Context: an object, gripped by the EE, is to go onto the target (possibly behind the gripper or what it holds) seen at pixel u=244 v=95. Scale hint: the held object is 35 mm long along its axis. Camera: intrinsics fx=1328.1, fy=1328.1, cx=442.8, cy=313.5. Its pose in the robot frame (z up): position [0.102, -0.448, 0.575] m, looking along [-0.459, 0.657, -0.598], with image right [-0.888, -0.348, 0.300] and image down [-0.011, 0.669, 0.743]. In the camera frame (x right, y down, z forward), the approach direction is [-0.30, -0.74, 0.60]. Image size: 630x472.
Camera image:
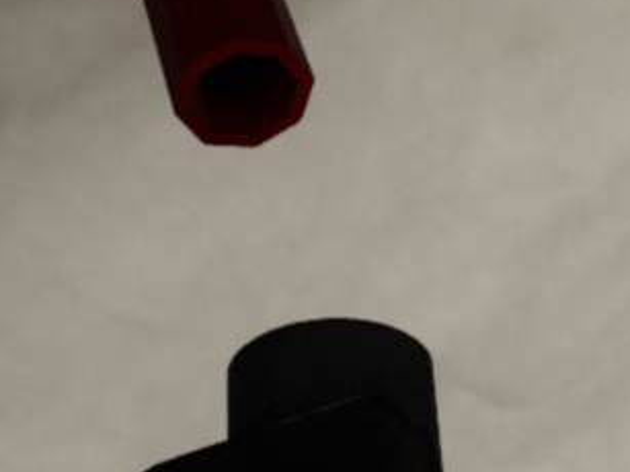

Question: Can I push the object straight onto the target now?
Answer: Not yet. Tilt the object's rear end 13° right and 5° toward the camera, pivoting on its leading end. Move the object 8.3 mm toward the camera. Then slide it straight on.
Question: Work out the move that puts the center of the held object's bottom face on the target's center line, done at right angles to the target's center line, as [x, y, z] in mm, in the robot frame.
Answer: [3.7, -7.4, 0.0]
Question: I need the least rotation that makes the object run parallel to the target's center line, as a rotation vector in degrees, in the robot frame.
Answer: [11, -9, 0]
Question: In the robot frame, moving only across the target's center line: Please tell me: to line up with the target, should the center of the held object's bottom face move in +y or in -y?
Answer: -y
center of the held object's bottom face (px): [330, 370]
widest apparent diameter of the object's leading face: 205 px
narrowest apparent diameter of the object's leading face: 102 px
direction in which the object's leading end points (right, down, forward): [-0.09, -0.85, 0.53]
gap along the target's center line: 25.6 mm
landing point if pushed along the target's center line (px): [262, 160]
